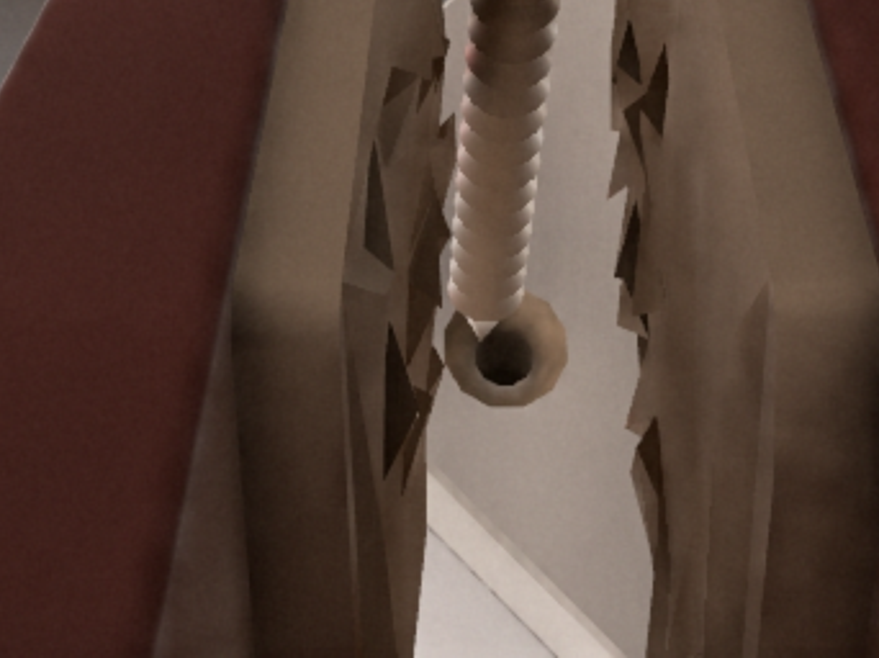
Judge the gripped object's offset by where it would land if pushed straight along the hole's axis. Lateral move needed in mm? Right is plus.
1.4 mm
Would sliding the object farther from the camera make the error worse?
No
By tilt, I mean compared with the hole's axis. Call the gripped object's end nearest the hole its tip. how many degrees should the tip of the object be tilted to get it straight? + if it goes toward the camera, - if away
-12°
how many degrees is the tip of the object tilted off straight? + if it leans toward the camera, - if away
+12°
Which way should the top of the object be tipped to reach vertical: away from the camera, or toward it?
toward
